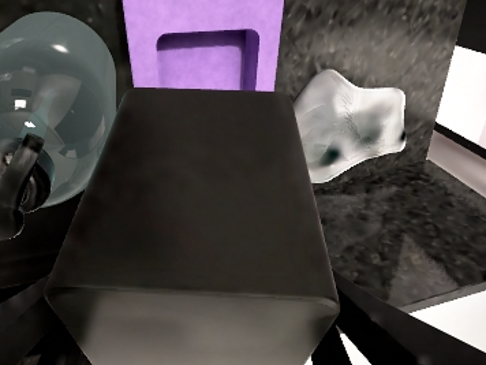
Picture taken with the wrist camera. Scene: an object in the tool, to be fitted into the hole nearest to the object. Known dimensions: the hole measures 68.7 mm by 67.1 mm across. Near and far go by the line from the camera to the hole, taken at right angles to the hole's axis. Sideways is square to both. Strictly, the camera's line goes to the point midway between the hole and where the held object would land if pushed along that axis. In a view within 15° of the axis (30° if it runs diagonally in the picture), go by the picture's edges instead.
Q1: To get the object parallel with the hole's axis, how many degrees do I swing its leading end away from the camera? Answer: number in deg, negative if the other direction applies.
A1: 3

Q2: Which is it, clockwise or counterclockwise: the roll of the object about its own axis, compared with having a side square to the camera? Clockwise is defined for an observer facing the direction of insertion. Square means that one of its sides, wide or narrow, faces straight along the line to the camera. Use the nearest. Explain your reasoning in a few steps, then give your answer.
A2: Across its leading end, its midline runs from (132, 152) to (281, 157)
Square to the camera, that would run from (132, 149) to (280, 160)
So it's rolled about 3° counterclockwise
So: counterclockwise

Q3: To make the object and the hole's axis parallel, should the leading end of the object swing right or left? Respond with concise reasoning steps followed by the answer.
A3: Leading end at (206, 154)
50 mm back along its center line: (199, 246)
If it were straight, that would be at (236, 226)
The difference has a component of 43.6 px left
At about 2.85 px/mm, that's 43.6 / 2.85 = 15.3 mm
Its back end leans asin(15.3 / 50) = 18° that way, so its leading end points right
So: left

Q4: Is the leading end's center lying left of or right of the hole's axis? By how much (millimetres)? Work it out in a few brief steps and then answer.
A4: Leading end at (206, 154), hole at (209, 83)
Gap along the axis ≈ 97.3 mm
Pushed straight in, it lands at (176, 85)
Its miss has a component of 29.3 px left
Scale that way ≈ 1.46 px/mm
Offset = 29.3 / 1.46 = 20.1 mm
So: left, 20.1 mm
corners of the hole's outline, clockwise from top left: (155, 33), (260, 28), (252, 123), (163, 132)
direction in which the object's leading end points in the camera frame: [0.05, -0.72, 0.69]
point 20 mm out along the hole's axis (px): (215, 93)
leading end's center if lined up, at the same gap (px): (253, 150)
